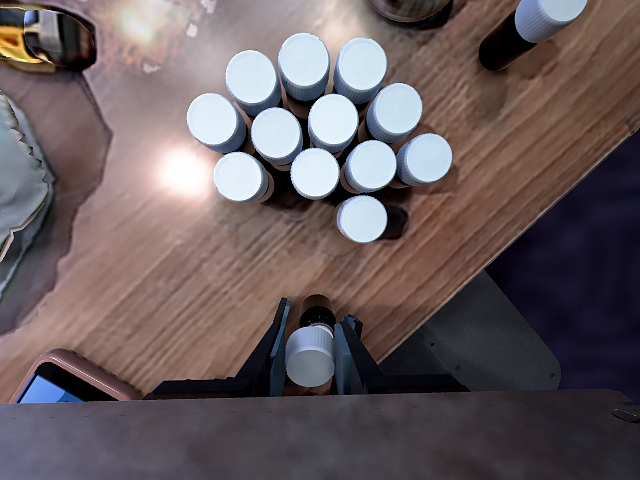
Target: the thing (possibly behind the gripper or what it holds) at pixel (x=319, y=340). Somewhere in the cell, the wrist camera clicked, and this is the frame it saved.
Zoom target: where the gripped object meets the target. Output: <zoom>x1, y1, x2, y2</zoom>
<zoom>260, 300, 360, 400</zoom>
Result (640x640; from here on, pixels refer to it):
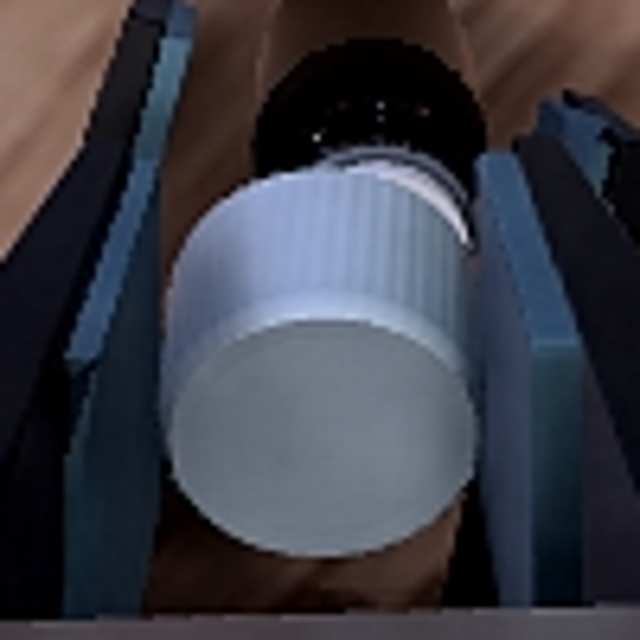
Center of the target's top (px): [378, 260]
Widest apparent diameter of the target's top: 185 px
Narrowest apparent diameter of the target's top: 172 px
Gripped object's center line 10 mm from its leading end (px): [324, 383]
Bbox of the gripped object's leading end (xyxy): [169, 167, 479, 416]
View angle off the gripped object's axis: 41.8°
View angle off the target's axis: 28.1°
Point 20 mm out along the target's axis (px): [387, 386]
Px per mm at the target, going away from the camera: 10.3
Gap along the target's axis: 6 mm
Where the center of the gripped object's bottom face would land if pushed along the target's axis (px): [324, 261]
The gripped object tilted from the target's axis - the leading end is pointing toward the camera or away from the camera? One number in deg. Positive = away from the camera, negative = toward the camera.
-12.7
